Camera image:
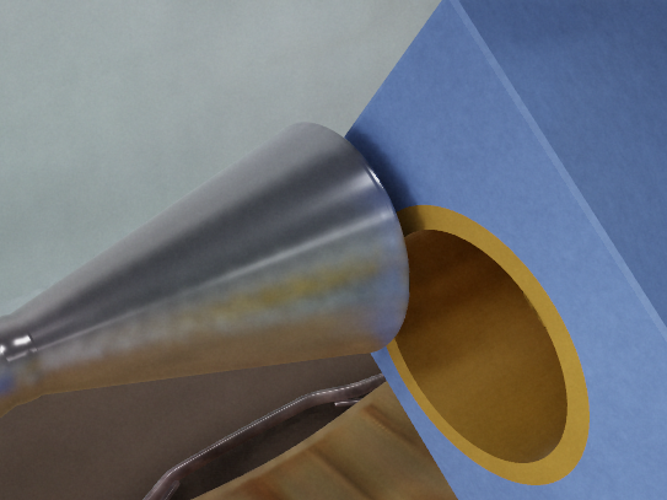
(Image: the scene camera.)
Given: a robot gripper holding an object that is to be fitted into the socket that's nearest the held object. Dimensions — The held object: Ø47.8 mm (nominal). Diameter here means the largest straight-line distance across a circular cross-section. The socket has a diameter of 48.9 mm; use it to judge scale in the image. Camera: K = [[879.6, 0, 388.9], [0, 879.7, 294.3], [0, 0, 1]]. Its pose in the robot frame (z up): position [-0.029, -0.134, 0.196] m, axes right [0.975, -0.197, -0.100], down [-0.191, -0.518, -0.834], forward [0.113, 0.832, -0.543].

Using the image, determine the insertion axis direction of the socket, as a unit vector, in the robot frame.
[0.88, 0.47, 0.00]

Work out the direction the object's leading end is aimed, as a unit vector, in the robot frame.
[0.86, 0.50, -0.11]

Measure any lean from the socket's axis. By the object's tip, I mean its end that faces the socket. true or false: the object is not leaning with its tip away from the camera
false

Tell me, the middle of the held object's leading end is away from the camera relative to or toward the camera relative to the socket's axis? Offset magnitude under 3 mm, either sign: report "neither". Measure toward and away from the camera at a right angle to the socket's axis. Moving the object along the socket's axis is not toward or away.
Away

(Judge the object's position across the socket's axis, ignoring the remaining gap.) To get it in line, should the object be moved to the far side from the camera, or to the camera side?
To the camera side, 14 mm.

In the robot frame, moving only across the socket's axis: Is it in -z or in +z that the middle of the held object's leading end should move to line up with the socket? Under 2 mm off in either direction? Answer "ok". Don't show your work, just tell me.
-z

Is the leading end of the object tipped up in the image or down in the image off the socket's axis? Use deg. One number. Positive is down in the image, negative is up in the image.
4

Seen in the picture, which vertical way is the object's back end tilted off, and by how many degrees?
Up, 4°
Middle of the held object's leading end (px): (329, 240)
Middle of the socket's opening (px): (467, 349)
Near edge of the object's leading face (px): (390, 197)
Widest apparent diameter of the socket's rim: 261 px
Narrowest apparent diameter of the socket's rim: 139 px
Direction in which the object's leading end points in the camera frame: [0.75, -0.33, 0.57]
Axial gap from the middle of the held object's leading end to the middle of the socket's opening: 8 mm
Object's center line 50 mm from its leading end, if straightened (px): (96, 352)
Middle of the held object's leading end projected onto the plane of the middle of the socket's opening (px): (359, 226)
